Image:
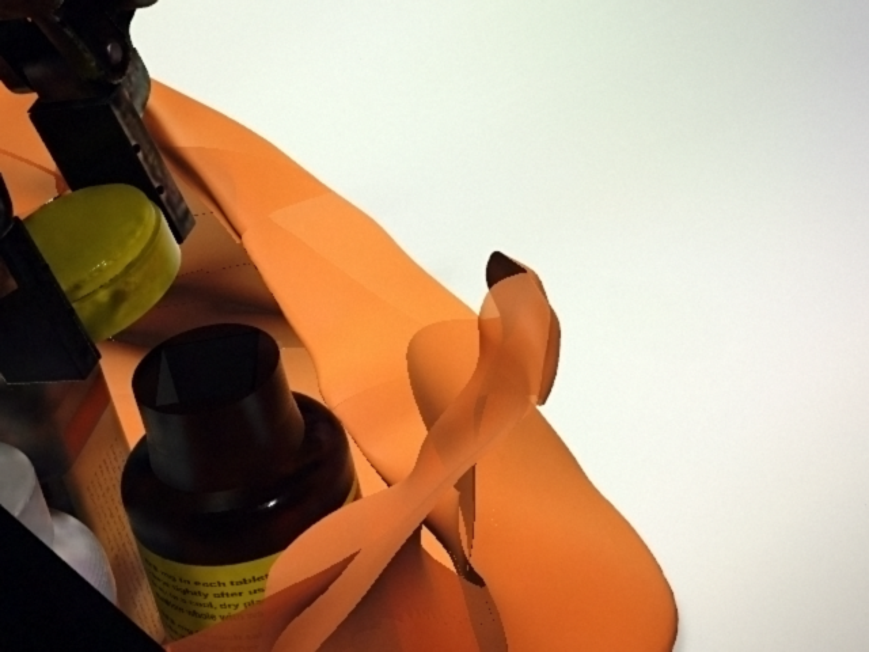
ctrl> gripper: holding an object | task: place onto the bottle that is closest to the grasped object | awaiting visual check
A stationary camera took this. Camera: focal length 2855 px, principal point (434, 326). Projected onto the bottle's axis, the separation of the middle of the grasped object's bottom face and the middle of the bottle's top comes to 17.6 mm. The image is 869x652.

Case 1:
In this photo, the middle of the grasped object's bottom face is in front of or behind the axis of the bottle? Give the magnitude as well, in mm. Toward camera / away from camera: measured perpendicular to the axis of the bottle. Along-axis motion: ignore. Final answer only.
Behind, 12.3 mm

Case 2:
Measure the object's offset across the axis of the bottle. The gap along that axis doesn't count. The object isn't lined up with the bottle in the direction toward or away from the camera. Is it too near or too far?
Too far

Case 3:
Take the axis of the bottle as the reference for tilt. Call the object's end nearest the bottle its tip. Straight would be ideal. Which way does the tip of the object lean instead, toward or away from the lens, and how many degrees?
Toward the lens, 3°

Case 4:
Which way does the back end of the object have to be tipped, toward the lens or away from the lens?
Toward the lens

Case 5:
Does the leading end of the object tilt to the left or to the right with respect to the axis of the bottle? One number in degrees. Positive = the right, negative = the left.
12

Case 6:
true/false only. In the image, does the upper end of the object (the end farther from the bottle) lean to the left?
true
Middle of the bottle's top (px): (205, 368)
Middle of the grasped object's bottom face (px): (94, 293)
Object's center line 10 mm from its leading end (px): (71, 256)
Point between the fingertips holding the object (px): (107, 306)
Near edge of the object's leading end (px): (105, 339)
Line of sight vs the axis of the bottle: 56°
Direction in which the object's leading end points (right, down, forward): [0.40, 0.76, 0.52]
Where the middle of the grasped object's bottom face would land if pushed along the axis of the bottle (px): (115, 361)
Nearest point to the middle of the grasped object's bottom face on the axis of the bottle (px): (185, 299)
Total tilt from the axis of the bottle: 13°
